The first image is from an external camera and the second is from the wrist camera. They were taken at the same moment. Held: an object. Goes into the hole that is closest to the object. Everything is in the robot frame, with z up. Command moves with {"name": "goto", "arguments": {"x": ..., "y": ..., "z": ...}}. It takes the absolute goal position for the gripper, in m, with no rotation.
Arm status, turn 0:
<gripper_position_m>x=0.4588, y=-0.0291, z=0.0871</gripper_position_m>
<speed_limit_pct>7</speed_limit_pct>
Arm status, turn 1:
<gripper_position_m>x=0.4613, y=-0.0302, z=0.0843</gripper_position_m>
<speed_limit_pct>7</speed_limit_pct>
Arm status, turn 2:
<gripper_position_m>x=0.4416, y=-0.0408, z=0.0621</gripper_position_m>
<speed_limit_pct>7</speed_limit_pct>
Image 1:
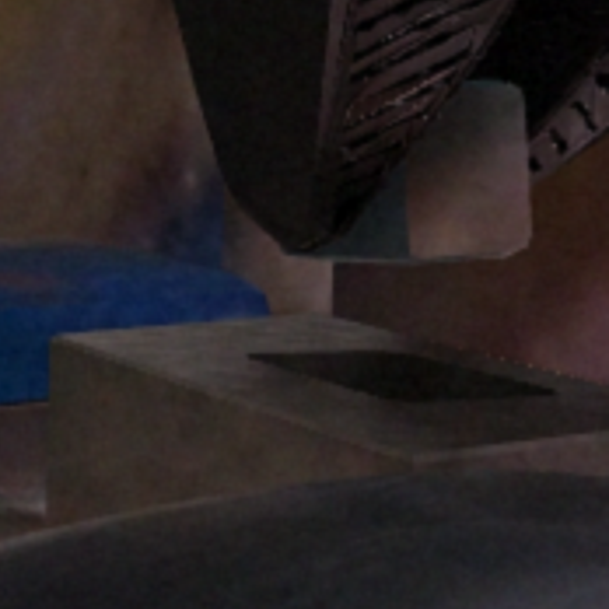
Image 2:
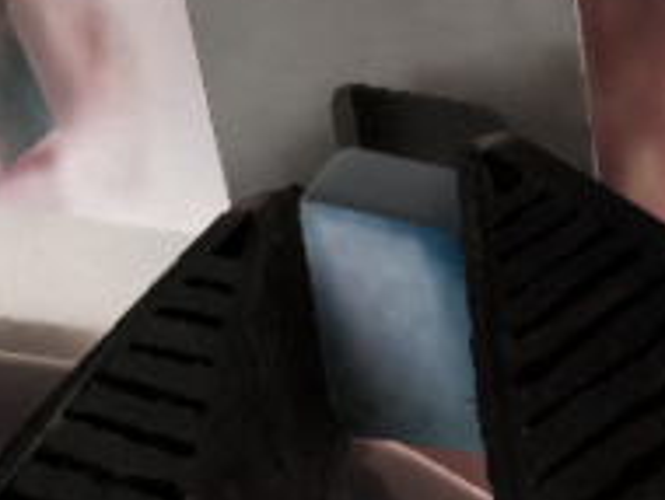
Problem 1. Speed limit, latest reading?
7%

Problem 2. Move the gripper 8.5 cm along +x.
{"name": "goto", "arguments": {"x": 0.5266, "y": -0.0408, "z": 0.0621}}
